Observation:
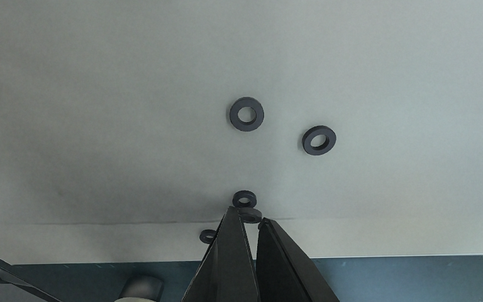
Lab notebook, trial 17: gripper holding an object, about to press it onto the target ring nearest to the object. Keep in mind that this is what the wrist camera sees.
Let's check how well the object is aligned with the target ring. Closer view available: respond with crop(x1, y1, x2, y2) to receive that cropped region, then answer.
crop(200, 160, 300, 260)
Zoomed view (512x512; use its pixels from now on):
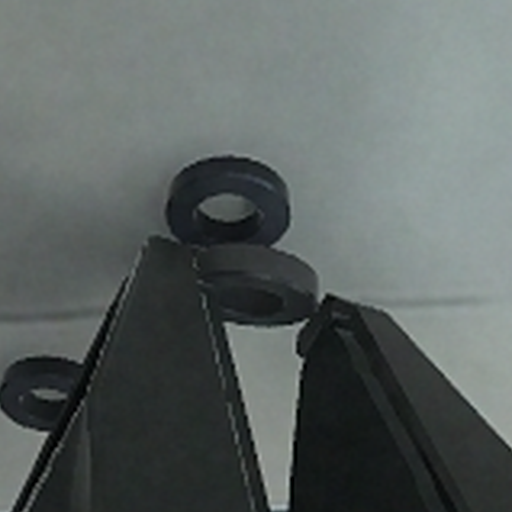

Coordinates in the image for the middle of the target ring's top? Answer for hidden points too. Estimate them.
(228, 219)

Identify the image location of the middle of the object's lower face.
(251, 271)

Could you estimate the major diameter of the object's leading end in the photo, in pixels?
136 px

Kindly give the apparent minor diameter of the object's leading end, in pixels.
54 px

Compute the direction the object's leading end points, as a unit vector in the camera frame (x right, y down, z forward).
[0.12, -0.73, 0.67]

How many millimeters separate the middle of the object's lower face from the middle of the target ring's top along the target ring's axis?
4.6 mm

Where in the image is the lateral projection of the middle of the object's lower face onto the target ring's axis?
(227, 272)

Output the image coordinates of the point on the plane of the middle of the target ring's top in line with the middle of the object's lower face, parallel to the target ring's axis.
(250, 219)

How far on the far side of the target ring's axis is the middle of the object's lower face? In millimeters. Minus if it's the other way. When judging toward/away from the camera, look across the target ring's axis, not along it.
0.0

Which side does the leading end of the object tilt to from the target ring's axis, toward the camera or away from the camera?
toward

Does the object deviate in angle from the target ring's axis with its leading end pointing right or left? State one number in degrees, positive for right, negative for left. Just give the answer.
6

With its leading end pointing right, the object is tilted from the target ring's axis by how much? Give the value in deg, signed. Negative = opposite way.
6

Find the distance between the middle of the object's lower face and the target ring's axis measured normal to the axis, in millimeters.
1.7 mm
